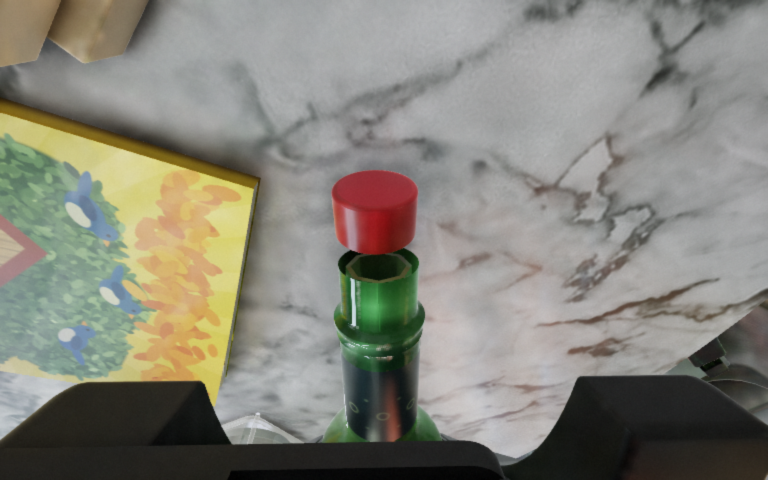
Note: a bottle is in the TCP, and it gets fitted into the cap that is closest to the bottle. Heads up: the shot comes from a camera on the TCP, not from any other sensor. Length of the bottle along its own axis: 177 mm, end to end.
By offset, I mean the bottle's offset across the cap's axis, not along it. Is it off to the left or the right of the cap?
right

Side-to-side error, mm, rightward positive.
1 mm

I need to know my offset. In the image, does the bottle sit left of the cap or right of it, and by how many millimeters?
Right of it, 1 mm

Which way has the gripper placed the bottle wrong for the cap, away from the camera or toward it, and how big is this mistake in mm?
Toward the camera, 10 mm.

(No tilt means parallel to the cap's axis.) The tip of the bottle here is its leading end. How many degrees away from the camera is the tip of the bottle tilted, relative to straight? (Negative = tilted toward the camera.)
12°
